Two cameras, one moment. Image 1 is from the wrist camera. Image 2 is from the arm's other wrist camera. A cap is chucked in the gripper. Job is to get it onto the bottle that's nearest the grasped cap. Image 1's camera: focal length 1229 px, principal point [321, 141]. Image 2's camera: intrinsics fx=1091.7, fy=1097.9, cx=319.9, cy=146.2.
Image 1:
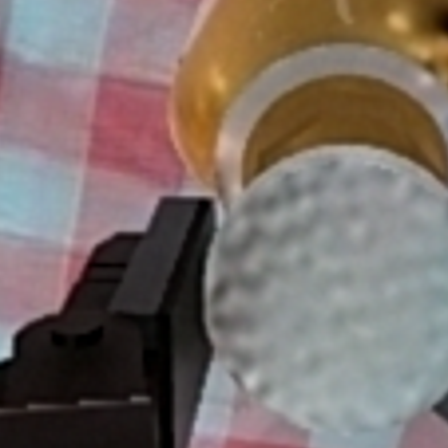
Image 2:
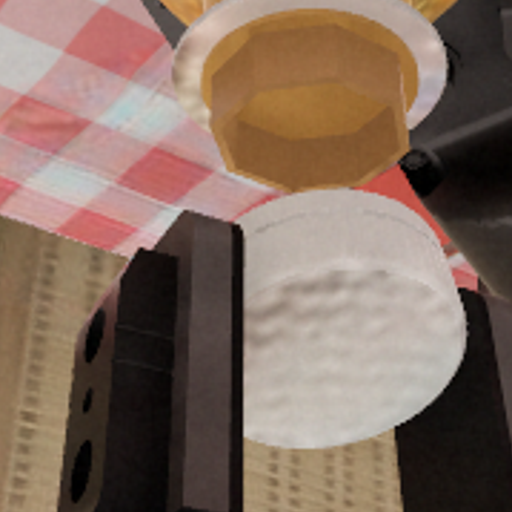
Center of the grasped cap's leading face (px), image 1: [346, 277]
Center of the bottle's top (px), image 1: [345, 200]
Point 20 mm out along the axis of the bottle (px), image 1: [344, 260]
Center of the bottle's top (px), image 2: [311, 139]
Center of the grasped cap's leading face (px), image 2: [316, 289]
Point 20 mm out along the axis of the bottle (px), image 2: [314, 258]
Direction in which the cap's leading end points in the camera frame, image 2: [-0.17, -0.61, 0.77]
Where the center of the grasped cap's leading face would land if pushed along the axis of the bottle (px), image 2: [312, 141]
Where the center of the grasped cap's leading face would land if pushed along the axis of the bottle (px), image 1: [347, 201]
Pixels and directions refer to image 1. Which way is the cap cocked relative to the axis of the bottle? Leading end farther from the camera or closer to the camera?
Farther
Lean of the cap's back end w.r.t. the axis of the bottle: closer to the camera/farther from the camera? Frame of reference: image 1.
Closer
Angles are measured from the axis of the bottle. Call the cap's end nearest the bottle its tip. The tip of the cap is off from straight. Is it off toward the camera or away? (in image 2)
away
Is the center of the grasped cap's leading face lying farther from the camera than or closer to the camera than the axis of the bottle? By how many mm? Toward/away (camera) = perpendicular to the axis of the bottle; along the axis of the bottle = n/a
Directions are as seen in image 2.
Farther, 0.3 mm
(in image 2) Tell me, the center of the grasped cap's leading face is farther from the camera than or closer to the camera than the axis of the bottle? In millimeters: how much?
Farther, 0.3 mm
